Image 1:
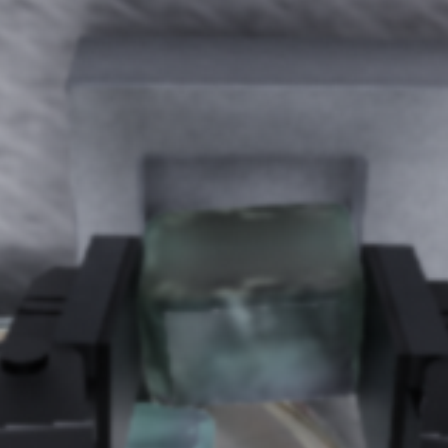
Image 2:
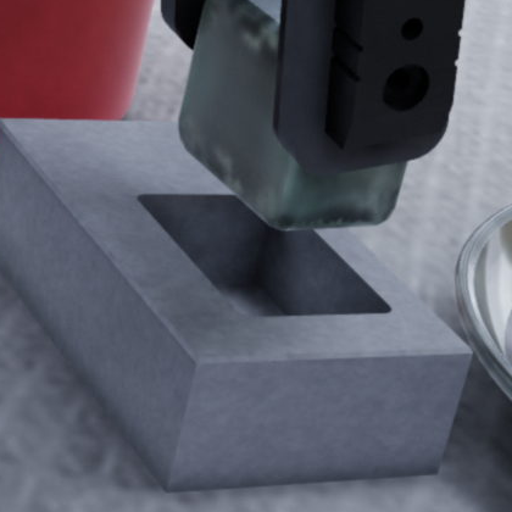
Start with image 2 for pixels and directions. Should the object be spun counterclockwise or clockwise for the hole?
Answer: Clockwise

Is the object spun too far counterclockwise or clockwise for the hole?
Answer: Counterclockwise
